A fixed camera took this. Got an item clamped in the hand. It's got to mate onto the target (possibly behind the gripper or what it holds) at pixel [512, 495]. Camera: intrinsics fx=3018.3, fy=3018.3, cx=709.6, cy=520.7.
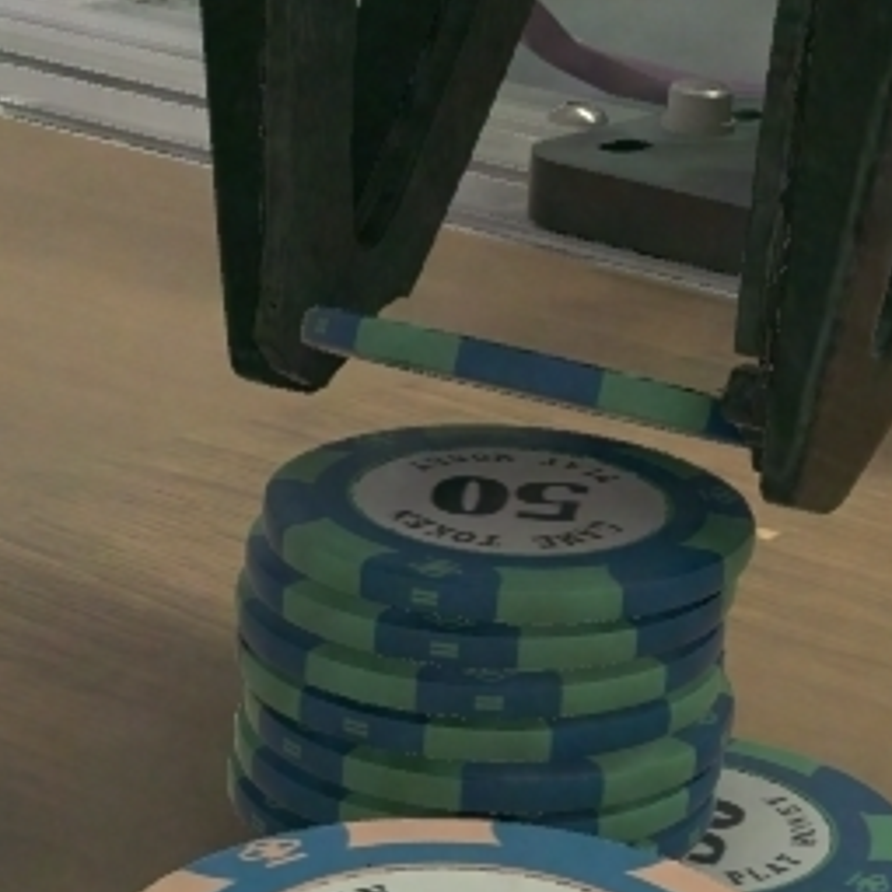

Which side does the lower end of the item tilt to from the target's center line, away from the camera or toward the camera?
toward
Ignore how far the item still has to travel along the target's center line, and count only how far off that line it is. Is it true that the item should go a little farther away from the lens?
No
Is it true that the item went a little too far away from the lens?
Yes
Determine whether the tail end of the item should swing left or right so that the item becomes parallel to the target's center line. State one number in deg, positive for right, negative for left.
-9
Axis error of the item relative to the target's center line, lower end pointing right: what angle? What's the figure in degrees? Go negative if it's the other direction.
-9
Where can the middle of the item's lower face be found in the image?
[540, 400]
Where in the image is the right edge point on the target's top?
[758, 513]
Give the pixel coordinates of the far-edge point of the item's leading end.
[528, 400]
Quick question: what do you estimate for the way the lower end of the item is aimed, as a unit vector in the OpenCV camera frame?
[-0.23, 0.97, 0.01]
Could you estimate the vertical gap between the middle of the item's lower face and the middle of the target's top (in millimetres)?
7.2 mm
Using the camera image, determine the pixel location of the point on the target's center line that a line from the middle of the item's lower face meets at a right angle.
[517, 410]
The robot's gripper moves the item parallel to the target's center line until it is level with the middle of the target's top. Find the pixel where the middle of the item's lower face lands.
[534, 483]
